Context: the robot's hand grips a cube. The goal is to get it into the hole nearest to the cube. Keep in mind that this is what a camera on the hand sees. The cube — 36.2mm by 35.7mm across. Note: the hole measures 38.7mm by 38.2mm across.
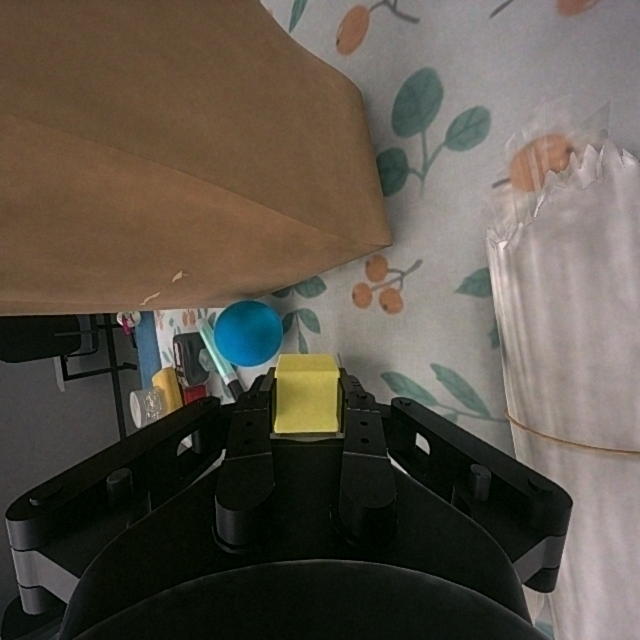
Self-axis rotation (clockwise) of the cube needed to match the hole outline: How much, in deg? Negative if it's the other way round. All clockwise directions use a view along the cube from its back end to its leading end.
2
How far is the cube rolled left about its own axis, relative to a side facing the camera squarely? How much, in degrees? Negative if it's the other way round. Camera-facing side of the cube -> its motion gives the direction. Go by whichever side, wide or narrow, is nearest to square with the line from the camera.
-2
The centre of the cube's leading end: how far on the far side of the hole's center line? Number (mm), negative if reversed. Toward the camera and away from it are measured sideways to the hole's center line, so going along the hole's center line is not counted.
-17.0
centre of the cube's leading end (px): (306, 416)
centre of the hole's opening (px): (306, 420)
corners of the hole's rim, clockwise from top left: (282, 407), (331, 407), (336, 437), (275, 437)
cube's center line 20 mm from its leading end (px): (306, 386)
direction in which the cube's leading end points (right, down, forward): [-0.02, 0.99, 0.14]
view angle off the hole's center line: 59 deg
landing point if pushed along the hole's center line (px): (305, 435)
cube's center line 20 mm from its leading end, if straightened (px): (306, 386)
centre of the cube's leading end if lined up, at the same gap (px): (307, 403)
